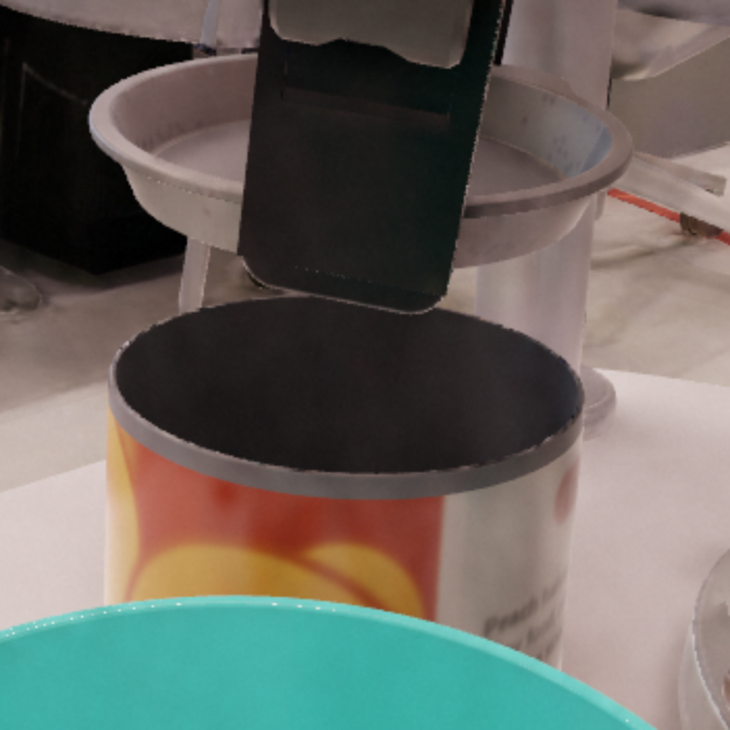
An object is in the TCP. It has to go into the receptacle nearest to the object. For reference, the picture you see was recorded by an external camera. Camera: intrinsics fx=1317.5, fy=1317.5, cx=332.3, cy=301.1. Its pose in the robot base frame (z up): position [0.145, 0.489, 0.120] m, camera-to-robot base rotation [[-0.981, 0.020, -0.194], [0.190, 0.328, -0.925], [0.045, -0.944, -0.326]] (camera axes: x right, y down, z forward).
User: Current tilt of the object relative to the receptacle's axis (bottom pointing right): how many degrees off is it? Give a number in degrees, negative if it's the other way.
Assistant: 0
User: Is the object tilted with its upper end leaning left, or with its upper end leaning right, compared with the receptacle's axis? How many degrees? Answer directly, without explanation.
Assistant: 0 deg
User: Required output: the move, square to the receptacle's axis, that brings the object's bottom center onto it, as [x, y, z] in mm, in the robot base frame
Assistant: [-0.1, -0.6, 0.0]
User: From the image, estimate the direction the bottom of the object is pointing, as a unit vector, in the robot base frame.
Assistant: [-0.01, -0.09, -1.00]
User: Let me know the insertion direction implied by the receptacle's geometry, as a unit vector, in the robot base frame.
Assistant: [0.00, 0.00, -1.00]
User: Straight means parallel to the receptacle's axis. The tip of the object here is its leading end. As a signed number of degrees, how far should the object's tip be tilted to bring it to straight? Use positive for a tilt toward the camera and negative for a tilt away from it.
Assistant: +5°
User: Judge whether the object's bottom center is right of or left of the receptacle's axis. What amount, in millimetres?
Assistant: 0 mm
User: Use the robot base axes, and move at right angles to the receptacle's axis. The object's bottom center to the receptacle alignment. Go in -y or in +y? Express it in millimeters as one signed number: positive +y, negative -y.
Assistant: -1
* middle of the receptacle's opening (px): (347, 370)
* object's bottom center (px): (357, 186)
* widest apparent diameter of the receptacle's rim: 460 px
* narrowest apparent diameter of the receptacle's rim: 175 px
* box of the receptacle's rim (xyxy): [116, 296, 575, 472]
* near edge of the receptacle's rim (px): (341, 473)
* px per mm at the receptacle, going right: 7.6
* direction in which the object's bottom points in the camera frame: [-0.05, 0.91, 0.41]
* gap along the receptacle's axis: 25 mm
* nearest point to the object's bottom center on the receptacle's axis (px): (356, 185)
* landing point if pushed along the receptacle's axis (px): (347, 372)
